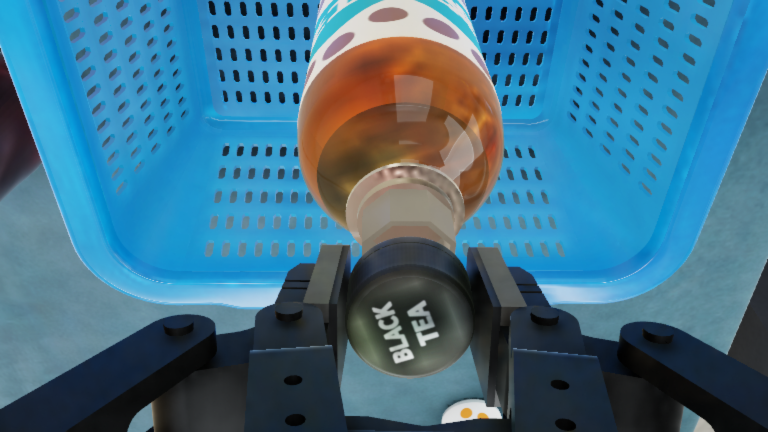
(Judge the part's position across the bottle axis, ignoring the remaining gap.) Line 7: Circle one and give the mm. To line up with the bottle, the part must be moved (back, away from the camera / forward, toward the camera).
Forward, toward the camera, 5 mm

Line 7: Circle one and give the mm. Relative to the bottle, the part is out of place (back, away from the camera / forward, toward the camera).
Back, away from the camera, 5 mm

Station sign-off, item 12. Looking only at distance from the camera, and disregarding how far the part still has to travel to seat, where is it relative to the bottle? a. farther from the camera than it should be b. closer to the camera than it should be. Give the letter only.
a

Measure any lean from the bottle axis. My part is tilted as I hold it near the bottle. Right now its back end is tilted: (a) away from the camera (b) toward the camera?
b
